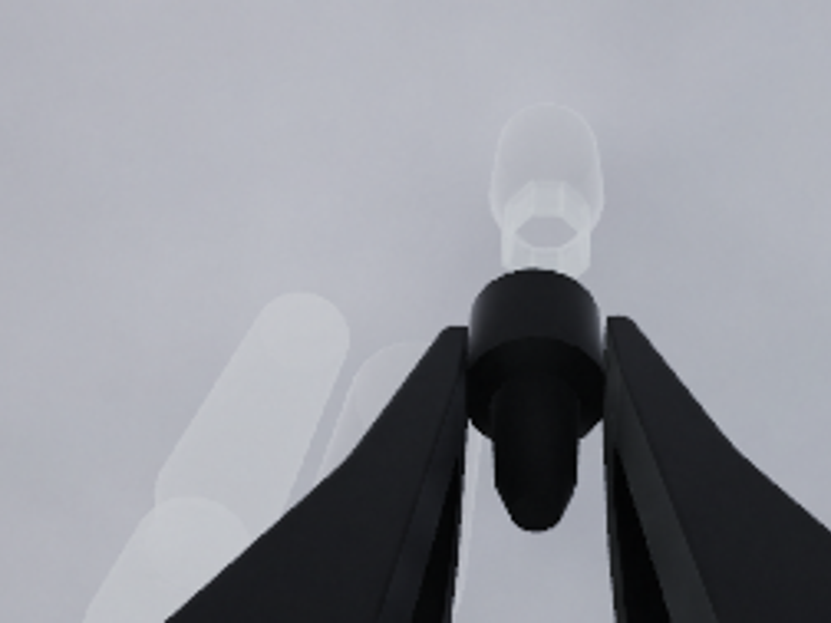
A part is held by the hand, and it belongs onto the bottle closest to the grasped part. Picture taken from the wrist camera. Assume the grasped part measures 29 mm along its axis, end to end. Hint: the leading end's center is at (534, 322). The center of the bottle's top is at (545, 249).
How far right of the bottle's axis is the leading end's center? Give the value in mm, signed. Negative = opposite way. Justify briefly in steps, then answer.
Leading end at (534, 322), bottle at (545, 249)
Gap along the axis ≈ 10.1 mm
Pushed straight on, it lands at (535, 285)
Its miss has a component of 9.2 px left
Scale that way ≈ 6.63 px/mm
Offset = 9.2 / 6.63 = 1.4 mm
=> -1.4
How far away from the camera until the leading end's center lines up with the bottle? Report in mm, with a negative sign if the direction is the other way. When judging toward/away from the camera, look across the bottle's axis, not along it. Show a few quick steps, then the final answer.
Leading end at (534, 322), bottle at (545, 249)
Gap along the axis ≈ 10.1 mm
Pushed straight on, it lands at (535, 285)
Its miss has a component of 36.7 px farther from the camera
Scale that way ≈ 6.2 px/mm
Offset = 36.7 / 6.2 = 5.9 mm
=> -5.9
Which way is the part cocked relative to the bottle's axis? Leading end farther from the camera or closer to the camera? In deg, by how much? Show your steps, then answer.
If it were straight, the part would be seen about 31° from end-on
It's seen about 40° from end-on
Its rear end leans 40 - 31 = 9° farther from the camera, so its leading end points closer to the camera
=> 9° closer
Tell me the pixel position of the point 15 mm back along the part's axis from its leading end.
(533, 407)
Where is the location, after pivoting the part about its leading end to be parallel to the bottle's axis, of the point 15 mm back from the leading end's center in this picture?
(532, 390)
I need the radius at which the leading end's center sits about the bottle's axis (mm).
6.1
